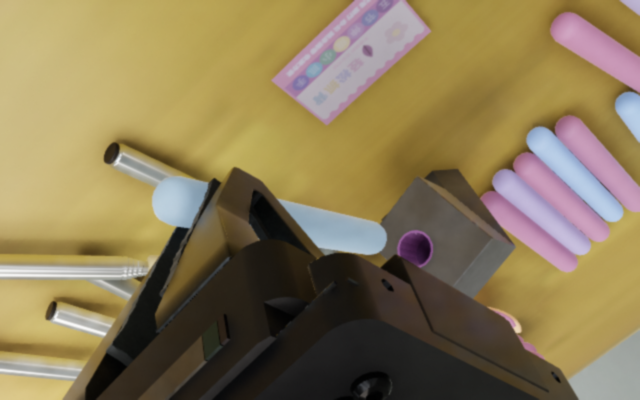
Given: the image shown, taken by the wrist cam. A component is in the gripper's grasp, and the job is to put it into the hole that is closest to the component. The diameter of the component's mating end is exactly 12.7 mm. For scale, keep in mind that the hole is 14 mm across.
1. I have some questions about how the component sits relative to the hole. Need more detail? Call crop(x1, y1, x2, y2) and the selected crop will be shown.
crop(290, 150, 460, 320)
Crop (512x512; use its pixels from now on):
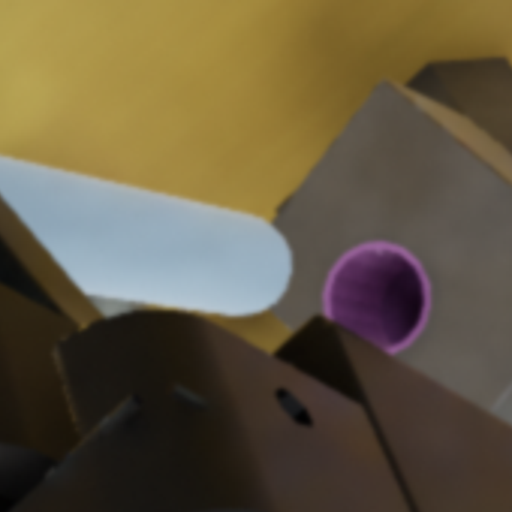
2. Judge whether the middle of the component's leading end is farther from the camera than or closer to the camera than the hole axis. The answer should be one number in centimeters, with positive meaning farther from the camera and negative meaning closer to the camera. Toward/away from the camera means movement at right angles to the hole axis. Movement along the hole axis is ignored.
0.2
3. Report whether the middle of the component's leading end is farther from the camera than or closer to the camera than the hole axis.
farther
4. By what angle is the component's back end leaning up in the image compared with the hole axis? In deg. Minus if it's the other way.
-2
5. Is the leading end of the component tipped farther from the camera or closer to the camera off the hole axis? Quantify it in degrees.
closer, 3°
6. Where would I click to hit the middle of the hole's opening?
[376, 299]
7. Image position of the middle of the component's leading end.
[253, 267]
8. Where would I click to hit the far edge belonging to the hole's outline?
[330, 287]
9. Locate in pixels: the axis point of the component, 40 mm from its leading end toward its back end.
[73, 232]
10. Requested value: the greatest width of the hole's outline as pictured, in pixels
102 px
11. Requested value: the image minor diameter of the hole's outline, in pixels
94 px
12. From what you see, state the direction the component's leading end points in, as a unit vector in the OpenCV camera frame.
[0.56, 0.14, 0.82]
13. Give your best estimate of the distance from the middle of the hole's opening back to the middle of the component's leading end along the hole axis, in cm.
3.4 cm
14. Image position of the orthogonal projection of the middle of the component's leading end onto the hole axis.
[270, 272]
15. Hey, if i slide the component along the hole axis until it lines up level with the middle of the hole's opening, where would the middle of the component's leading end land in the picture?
[360, 294]
